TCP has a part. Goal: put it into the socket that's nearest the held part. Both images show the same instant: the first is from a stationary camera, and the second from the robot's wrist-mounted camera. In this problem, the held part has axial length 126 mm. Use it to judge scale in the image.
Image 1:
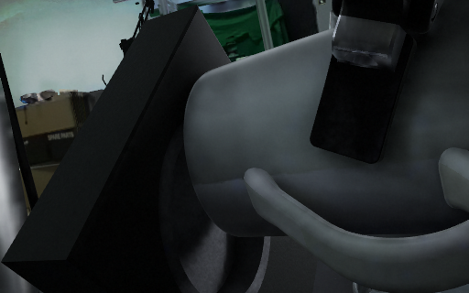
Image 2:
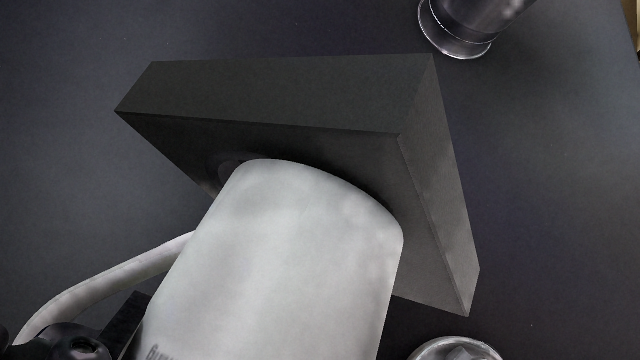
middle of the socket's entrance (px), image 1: (224, 212)
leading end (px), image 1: (229, 153)
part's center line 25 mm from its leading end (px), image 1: (282, 144)
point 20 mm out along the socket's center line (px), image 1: (266, 208)
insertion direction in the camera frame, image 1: [-0.86, 0.13, 0.49]
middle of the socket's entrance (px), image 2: (292, 208)
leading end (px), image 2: (318, 209)
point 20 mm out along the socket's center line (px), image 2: (273, 248)
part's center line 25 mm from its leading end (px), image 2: (293, 268)
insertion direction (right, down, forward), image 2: [0.38, -0.83, 0.40]
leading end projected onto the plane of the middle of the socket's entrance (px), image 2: (321, 202)
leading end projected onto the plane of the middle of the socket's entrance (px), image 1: (222, 154)
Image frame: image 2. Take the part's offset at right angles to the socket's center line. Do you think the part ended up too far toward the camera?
Yes
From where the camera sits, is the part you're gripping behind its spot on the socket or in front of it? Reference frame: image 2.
In front
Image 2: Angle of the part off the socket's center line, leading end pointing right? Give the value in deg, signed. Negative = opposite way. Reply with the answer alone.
-1.2
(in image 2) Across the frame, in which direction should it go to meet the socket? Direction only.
left
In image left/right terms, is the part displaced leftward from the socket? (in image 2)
No
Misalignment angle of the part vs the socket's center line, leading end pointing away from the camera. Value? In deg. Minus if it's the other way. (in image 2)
0.6
